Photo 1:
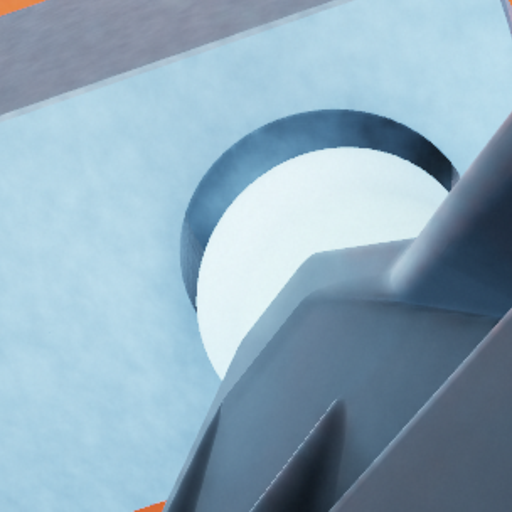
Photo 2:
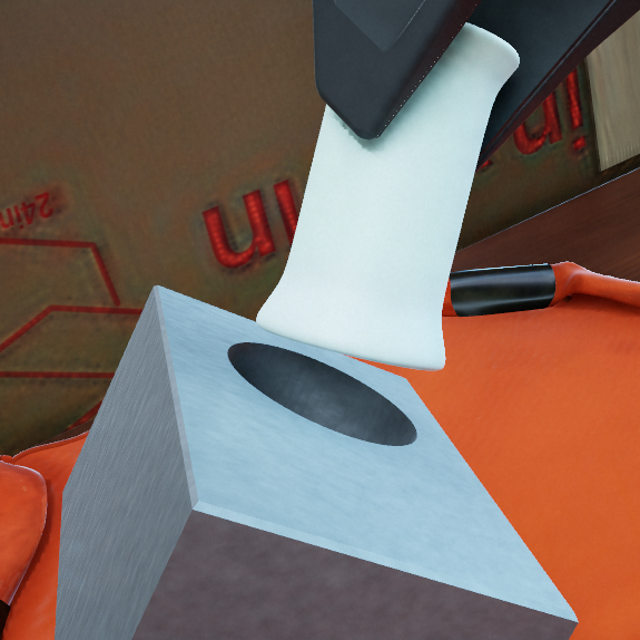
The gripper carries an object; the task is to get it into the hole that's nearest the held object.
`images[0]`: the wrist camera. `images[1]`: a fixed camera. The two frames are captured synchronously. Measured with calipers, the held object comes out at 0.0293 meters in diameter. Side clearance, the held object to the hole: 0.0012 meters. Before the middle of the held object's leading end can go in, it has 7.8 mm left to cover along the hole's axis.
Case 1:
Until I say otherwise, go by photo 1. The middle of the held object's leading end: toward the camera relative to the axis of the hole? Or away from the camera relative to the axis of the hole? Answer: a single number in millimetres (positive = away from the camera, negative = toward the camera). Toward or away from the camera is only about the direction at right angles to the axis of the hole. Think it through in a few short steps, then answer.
Photo 1: leading end at [339, 288], hole at [330, 249]
Photo 2: leading end at [349, 348], hole at [324, 391]
Let g be the gap along the axis, d the offset away from photo 1's camera, and s the offset to the right in photo 1
s ≈ 0.2 mm
In photo 1 it looks 4.1 mm out along the axis: 0.45 g + 0.9 d = 4.1
In photo 2 it looks 7.6 mm out along the axis: 0.96 g + 0.05 d + 0.27 s = 7.6
Solving: g = 7.8 mm, d = 0.6 mm
Final answer: 0.6
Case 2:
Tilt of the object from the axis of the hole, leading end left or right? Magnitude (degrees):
11 deg left
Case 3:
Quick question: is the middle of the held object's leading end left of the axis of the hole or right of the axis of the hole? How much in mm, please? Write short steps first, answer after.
Leading end at [339, 288], hole at [330, 249]
Gap along the axis ≈ 7.8 mm
Pushed straight in, it lands at [333, 254]
Its miss has a component of 1.7 px right
Scale that way ≈ 9.44 px/mm
Offset = 1.7 / 9.44 = 0.2 mm
Final answer: 0.2 mm right
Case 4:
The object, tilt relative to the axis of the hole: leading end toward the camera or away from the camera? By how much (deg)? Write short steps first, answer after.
Leading end at [339, 288]
10 mm back along its center line: [364, 316]
If it were straight, that would be at [348, 337]
The difference has a component of 16.3 px toward the camera
At about 9.34 px/mm, that's 16.3 / 9.34 = 1.7 mm
Its rear end leans asin(1.7 / 10) = 10° that way, so its leading end points away from the camera
Final answer: 10 deg away
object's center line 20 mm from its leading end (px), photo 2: [380, 220]
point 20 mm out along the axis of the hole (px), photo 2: [380, 275]
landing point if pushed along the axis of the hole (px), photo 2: [327, 393]
